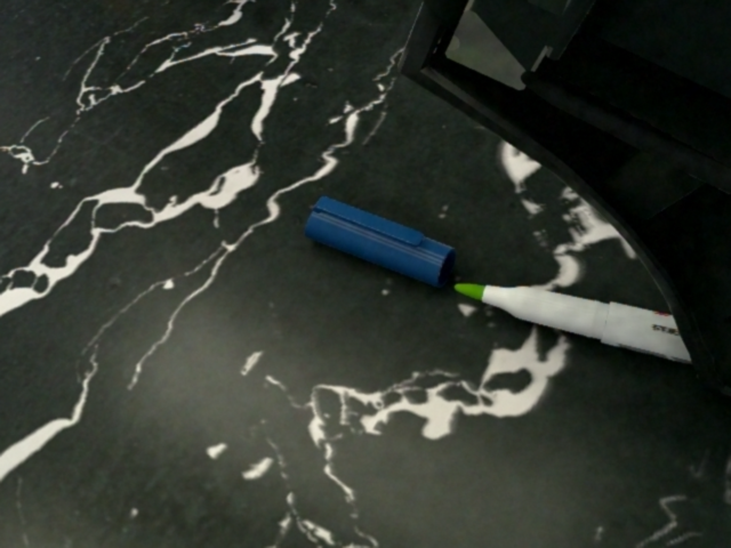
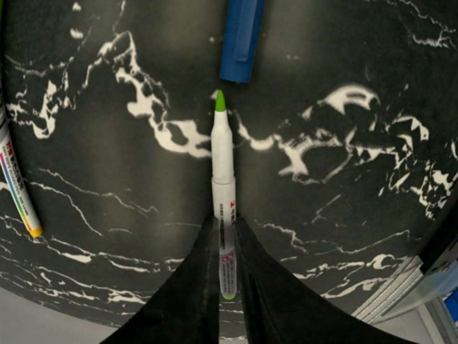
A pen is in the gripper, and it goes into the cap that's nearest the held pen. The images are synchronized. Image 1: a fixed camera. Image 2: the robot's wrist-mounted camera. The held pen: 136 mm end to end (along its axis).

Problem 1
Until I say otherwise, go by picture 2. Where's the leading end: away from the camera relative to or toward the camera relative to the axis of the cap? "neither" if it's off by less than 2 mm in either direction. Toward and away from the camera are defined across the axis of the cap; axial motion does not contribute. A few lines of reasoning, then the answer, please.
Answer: Picture 2: leading end at [219, 90], cap at [234, 79]
Picture 1: leading end at [454, 286], cap at [446, 268]
Let g be the gap along the axis, d the offset away from picture 2's camera, and s the offset to the right in picture 2
s ≈ -4.6 mm
In picture 2 it looks 4.6 mm out along the axis: 0.99 g - 0.13 d = 4.6
In picture 1 it looks 3.6 mm across the axis (down is positive): 0.48 d - 0.88 s = 3.6
Solving: g = 4.5 mm, d = -0.9 mm
=> neither
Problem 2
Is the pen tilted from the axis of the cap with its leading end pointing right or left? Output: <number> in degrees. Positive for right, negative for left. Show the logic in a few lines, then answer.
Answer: Leading end at [219, 90]
50 mm back along its center line: [224, 202]
If it were straight, that would be at [206, 201]
The difference has a component of 18.3 px right
At about 2.2 px/mm, that's 18.3 / 2.2 = 8.3 mm
Its back end leans asin(8.3 / 50) = 10° that way, so its leading end points left
=> -10
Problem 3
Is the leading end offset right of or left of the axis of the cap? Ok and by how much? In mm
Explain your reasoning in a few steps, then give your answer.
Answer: Leading end at [219, 90], cap at [234, 79]
Gap along the axis ≈ 4.5 mm
Pushed straight in, it lands at [221, 77]
Its miss has a component of 13.1 px left
Scale that way ≈ 2.85 px/mm
Offset = 13.1 / 2.85 = 4.6 mm
=> Left, 4.6 mm
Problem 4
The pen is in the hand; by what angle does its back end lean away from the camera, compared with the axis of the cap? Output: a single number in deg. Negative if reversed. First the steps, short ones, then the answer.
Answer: Leading end at [219, 90]
50 mm back along its center line: [224, 202]
If it were straight, that would be at [206, 201]
The difference has a component of 0.7 px away from the camera
At about 1.37 px/mm, that's 0.7 / 1.37 = 0.5 mm
Its back end leans asin(0.5 / 50) = 1° that way, so its leading end points toward the camera
=> 1
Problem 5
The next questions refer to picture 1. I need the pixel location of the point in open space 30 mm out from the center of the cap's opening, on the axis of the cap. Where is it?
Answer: [558, 311]
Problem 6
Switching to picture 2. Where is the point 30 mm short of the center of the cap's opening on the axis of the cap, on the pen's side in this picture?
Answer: [223, 154]
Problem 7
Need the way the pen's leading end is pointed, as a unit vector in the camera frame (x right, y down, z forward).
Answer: [-0.02, -0.86, -0.52]
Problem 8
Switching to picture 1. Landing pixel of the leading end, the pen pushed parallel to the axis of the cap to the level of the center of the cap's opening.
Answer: [438, 280]
